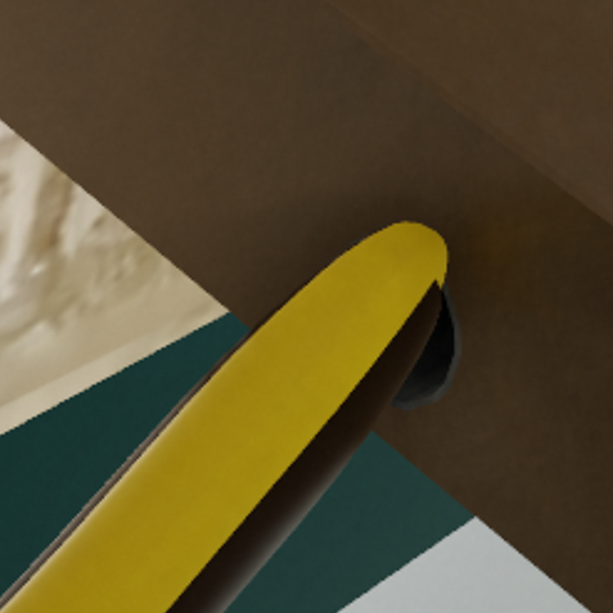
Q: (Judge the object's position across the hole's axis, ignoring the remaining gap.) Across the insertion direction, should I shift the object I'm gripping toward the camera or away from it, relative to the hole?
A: I should shift it away from the camera.
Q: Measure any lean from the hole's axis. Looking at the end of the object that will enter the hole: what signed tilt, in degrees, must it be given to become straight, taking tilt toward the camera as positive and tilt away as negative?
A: 10°
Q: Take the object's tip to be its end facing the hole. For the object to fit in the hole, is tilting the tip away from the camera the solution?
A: No
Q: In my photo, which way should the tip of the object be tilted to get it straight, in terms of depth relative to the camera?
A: Toward the camera
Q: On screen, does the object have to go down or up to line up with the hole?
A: Down
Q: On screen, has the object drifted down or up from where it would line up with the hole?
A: Up
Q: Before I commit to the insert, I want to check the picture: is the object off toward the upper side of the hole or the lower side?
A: It's off toward the upper side in the picture.
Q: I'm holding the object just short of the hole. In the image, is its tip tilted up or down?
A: Up
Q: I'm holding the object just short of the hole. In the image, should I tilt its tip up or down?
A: Down
